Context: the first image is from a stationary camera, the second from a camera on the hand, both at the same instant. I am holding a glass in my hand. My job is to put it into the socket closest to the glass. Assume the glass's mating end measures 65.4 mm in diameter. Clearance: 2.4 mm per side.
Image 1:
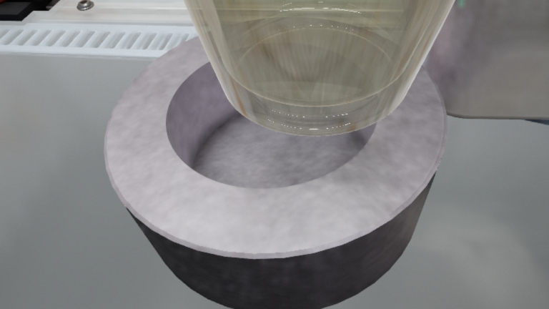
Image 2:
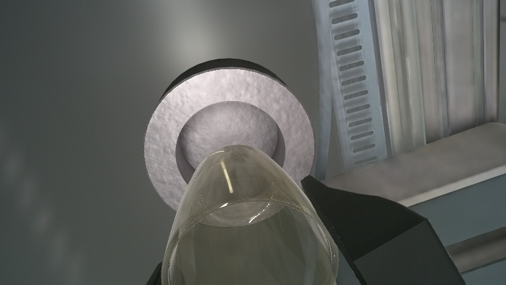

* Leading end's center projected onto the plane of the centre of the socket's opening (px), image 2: [235, 175]
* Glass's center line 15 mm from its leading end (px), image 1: [314, 26]
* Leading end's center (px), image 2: [236, 184]

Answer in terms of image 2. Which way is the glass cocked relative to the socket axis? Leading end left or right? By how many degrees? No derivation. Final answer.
Left, 1 deg

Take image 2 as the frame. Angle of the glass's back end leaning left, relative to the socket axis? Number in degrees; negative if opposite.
-1
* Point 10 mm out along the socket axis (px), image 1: [267, 78]
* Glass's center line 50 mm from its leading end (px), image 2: [244, 233]
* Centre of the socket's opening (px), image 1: [270, 102]
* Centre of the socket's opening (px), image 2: [231, 154]

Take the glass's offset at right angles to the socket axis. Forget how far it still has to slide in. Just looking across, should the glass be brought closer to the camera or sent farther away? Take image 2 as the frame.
closer

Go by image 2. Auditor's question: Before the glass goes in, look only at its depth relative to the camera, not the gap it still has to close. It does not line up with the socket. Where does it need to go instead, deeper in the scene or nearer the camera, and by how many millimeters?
Nearer the camera, 14.7 mm
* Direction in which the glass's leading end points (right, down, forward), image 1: [0.06, 0.66, 0.75]
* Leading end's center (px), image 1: [313, 73]
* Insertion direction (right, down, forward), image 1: [0.09, 0.65, 0.75]
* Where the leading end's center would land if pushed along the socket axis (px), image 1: [314, 107]

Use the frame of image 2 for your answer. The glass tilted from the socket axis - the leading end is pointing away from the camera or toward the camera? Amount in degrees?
Toward, 1 deg
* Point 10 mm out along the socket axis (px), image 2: [231, 160]
